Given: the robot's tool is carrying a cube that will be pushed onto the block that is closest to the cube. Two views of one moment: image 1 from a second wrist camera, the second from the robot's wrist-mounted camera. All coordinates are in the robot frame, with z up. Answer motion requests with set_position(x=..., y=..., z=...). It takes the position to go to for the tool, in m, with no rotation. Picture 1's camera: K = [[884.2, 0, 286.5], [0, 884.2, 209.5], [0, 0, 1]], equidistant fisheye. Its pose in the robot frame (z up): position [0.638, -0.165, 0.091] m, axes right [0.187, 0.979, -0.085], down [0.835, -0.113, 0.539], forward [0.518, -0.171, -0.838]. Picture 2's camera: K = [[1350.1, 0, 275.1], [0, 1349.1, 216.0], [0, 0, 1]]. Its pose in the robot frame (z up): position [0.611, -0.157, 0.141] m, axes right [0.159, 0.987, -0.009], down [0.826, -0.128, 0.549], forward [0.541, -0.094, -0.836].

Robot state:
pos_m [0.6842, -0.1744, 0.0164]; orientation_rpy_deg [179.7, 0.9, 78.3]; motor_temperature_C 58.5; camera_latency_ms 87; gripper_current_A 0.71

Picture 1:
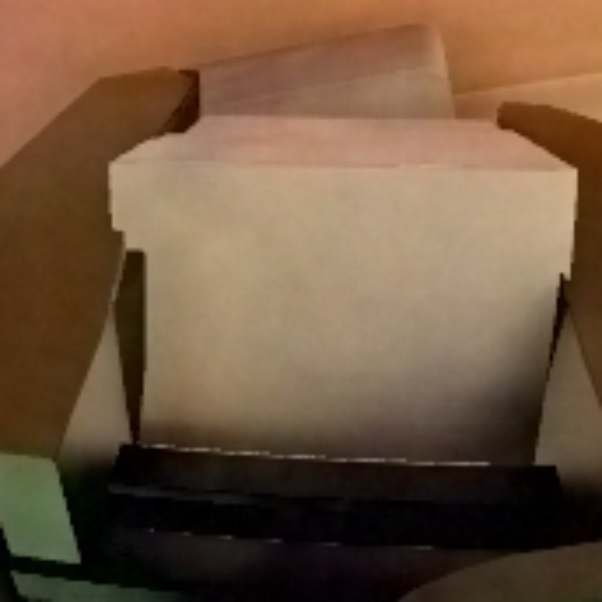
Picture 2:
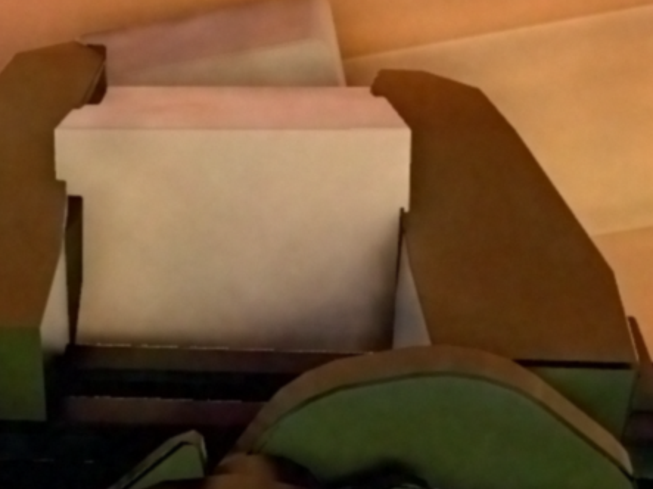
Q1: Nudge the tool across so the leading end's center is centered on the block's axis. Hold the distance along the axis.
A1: set_position(x=0.6836, y=-0.1764, z=0.0164)

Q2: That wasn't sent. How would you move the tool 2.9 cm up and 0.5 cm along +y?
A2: set_position(x=0.6842, y=-0.1694, z=0.0454)
